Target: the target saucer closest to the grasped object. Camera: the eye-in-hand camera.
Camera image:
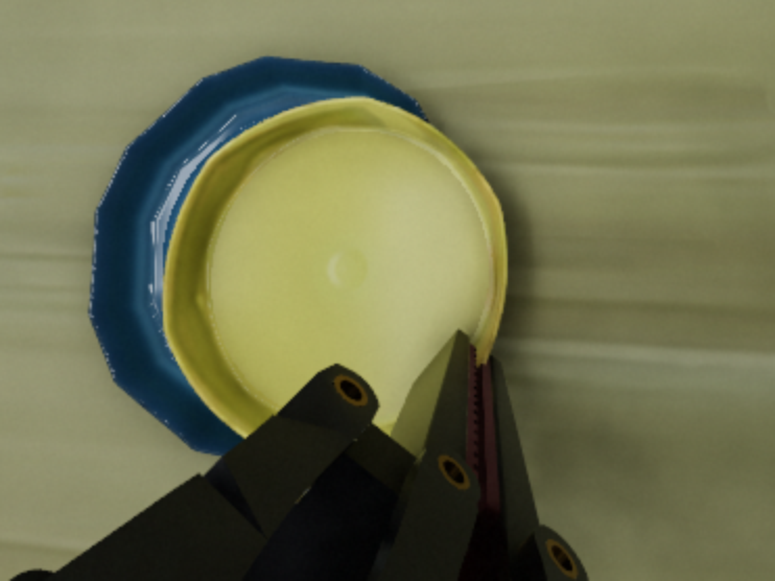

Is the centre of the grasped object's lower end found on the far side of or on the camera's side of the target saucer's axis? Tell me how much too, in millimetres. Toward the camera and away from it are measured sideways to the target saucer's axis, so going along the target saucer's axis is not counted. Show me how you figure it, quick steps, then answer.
Leading end at (349,268), target saucer at (272,244)
Gap along the axis ≈ 0.6 mm
Pushed straight in, it lands at (349,269)
Its miss has a component of 79.7 px towards the camera
Scale that way ≈ 2.8 px/mm
Offset = 79.7 / 2.8 = 28.5 mm
Answer: 28.5 mm to the camera's side
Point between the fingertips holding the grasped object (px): (456,378)
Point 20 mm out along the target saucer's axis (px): (240,240)
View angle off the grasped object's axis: 20°
